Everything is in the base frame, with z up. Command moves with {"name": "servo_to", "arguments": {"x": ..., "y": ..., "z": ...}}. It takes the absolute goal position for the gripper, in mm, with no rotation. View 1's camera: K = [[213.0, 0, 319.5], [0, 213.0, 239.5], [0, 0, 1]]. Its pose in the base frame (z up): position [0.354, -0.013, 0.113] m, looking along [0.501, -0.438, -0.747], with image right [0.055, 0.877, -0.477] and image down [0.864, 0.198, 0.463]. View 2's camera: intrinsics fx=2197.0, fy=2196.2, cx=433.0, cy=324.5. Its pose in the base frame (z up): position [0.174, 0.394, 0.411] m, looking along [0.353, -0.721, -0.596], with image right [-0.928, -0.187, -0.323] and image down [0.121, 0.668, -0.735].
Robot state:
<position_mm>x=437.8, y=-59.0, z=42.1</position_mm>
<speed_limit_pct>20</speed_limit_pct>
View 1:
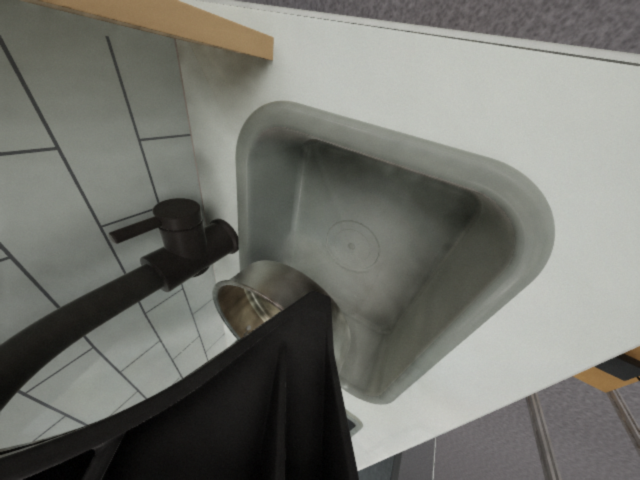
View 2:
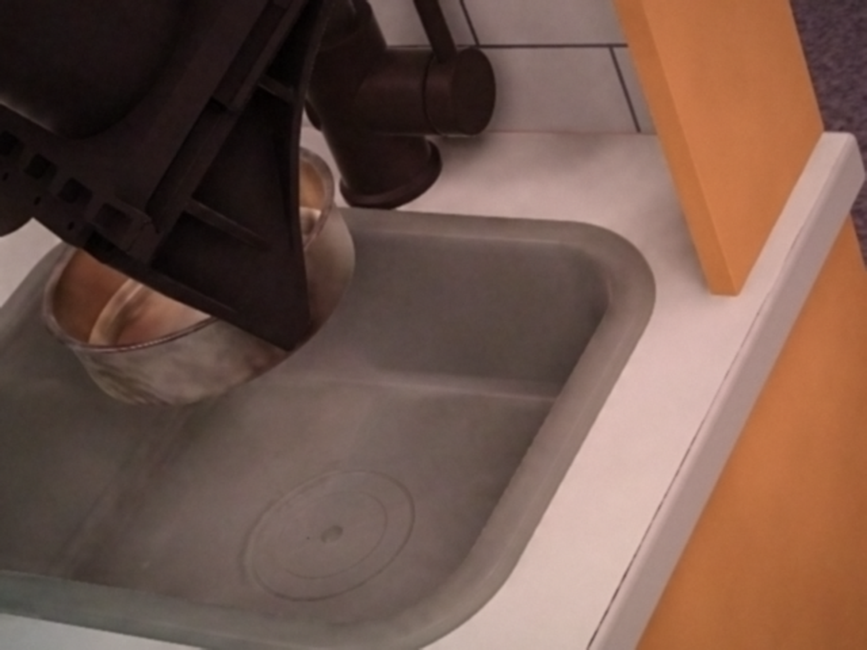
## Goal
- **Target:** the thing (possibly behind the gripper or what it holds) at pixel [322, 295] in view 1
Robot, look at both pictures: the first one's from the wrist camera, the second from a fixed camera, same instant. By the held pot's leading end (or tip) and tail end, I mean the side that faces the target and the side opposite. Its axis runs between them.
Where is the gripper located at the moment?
x=437.8, y=-59.0, z=42.1
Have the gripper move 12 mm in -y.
{"name": "servo_to", "arguments": {"x": 437.8, "y": -71.0, "z": 42.1}}
